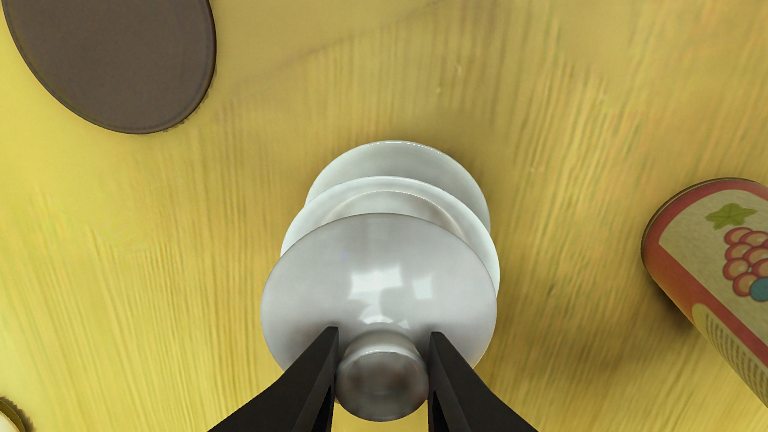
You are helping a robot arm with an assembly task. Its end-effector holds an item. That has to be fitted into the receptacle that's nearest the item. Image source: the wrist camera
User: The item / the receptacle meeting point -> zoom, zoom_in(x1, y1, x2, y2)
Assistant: zoom_in(220, 32, 620, 432)
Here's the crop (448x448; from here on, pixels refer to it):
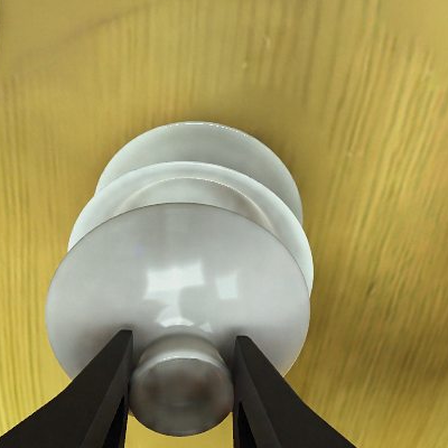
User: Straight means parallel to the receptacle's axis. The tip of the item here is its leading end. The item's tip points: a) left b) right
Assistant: a
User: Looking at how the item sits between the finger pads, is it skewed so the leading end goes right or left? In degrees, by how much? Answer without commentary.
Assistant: Left, 3°
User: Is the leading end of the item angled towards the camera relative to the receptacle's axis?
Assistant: No
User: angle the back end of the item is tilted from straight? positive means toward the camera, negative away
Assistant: +2°
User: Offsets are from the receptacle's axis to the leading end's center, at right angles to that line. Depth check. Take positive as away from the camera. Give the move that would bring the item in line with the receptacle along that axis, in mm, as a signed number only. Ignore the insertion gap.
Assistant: +7.3
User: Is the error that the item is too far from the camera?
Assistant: No
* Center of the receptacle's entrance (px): x=186, y=278
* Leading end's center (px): x=178, y=320
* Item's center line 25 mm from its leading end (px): x=181, y=386
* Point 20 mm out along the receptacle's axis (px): x=181, y=312
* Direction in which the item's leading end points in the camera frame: [-0.04, -0.40, 0.92]
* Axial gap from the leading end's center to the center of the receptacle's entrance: 33.3 mm
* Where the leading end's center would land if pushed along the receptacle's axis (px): x=188, y=260
